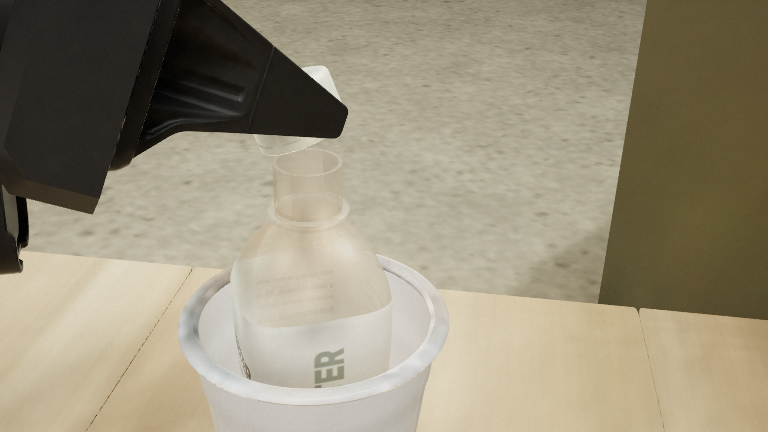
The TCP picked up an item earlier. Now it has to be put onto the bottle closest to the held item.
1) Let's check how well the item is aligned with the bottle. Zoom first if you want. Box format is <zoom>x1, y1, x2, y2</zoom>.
<zoom>240, 80, 370, 210</zoom>
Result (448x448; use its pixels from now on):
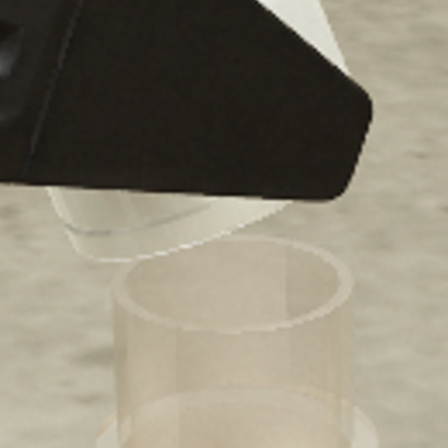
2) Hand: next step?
Swing the item's top 21 degrees to the right and 5 degrees nearer to the camera, pivoting on its leading end. Then slide it straight on.
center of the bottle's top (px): [232, 281]
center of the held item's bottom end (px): [222, 186]
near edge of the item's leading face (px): [218, 237]
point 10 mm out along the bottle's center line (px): [230, 190]
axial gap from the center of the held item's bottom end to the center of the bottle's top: 10.4 mm
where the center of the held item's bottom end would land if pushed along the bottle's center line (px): [225, 280]
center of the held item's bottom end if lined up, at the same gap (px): [230, 187]
